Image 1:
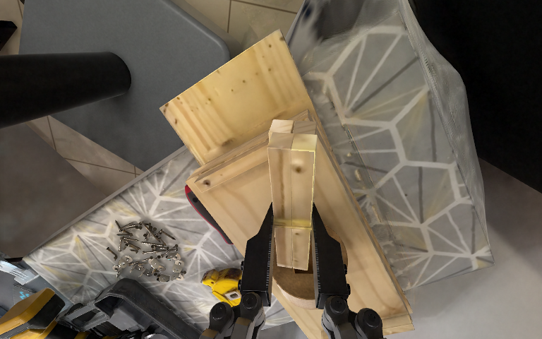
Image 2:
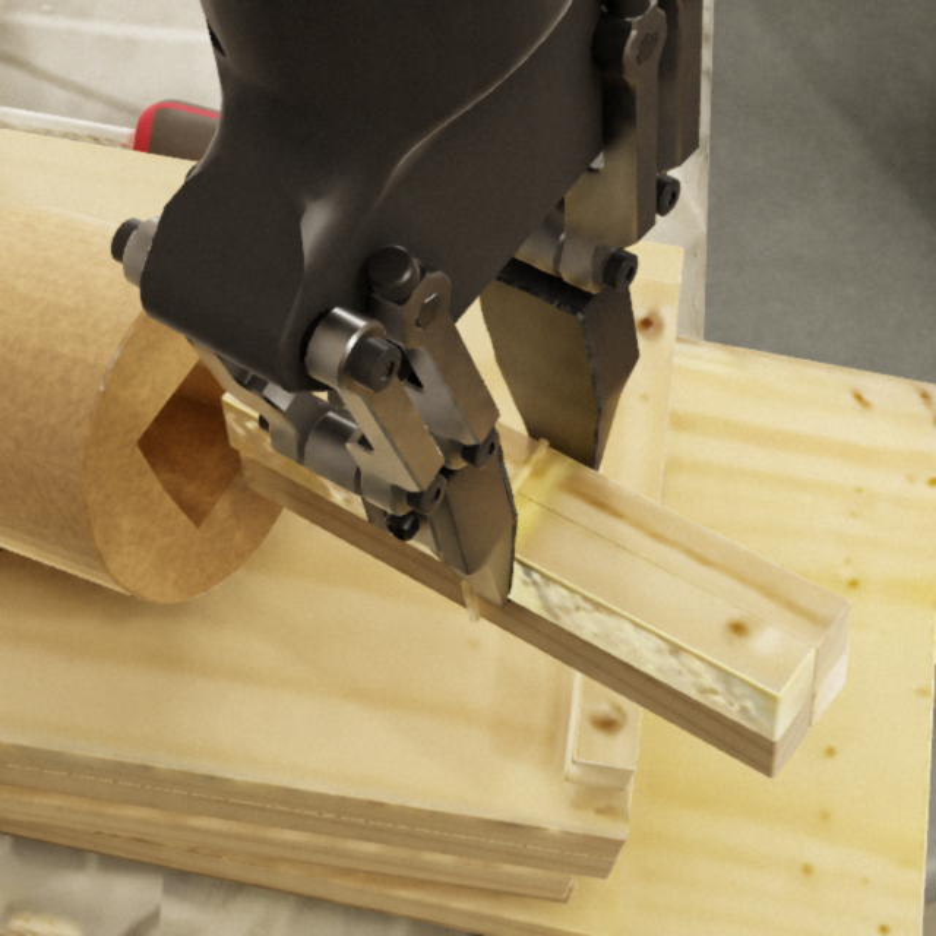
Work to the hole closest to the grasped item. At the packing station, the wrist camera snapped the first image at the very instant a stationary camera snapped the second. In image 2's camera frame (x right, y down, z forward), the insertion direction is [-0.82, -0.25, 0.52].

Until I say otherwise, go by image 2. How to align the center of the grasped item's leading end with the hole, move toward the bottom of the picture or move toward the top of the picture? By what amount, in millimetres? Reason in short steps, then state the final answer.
Leading end at (272, 398), hole at (207, 433)
Gap along the axis ≈ 7.6 mm
Pushed straight in, it lands at (239, 388)
Its miss has a component of 52.5 px toward the top of the picture
Scale that way ≈ 5.49 px/mm
Offset = 52.5 / 5.49 = 9.6 mm
=> Down, 9.6 mm
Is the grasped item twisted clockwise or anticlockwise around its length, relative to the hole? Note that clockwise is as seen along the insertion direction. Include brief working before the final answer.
Across its leading end, its midline runs from (227, 444) to (315, 354)
Matched to the hole, that would run from (228, 449) to (314, 349)
So it's rolled about 7° clockwise
=> Clockwise
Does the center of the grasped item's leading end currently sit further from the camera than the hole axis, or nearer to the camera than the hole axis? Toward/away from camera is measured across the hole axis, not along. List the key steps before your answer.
Image 2: leading end at (272, 398), hole at (207, 433)
Image 1: leading end at (292, 253), hole at (307, 256)
Let g be the gap along the axis, d the offset away from image 2's camera, and s the offset downward in image 2
s ≈ -9.6 mm
In image 2 it looks 9.2 mm out along the axis: 0.8 g + 0.6 d + 0.01 s = 9.2
In image 1 it looks 3.1 mm out along the axis: 0.31 g + 0.87 d + 0.39 s = 3.1
Solving: g = 7.8 mm, d = 5.1 mm
=> Further
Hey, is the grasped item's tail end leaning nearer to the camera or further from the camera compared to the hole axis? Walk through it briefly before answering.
If it were straight, the grasped item would be seen about 54° from end-on
It's seen about 62° from end-on
Its tail end leans 62 - 54 = 8° further from the camera, so its leading end points nearer to the camera
=> Further
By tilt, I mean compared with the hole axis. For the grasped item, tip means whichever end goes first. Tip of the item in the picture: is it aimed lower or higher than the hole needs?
higher
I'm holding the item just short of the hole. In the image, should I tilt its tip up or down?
Down
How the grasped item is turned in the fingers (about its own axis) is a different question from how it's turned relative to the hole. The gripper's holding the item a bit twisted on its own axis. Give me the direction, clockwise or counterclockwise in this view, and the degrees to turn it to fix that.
Counterclockwise, 8°
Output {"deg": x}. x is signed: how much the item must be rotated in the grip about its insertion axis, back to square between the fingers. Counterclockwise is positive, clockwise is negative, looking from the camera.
{"deg": 8}
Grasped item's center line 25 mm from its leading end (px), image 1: (292, 235)
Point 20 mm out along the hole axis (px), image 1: (305, 247)
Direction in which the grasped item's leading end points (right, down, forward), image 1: [0.06, 0.75, 0.66]
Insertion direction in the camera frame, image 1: [0.16, 0.60, 0.78]
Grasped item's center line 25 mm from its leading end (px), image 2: (381, 457)
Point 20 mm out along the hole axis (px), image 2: (293, 461)
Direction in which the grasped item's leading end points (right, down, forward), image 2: [-0.81, -0.43, 0.40]
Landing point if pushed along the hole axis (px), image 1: (293, 256)
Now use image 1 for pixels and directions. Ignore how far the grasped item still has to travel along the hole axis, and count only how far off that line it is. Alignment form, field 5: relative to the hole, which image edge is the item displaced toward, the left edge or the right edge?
Left edge
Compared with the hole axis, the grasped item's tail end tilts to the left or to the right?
Right
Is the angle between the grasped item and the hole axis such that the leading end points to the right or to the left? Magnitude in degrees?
Left, 7°
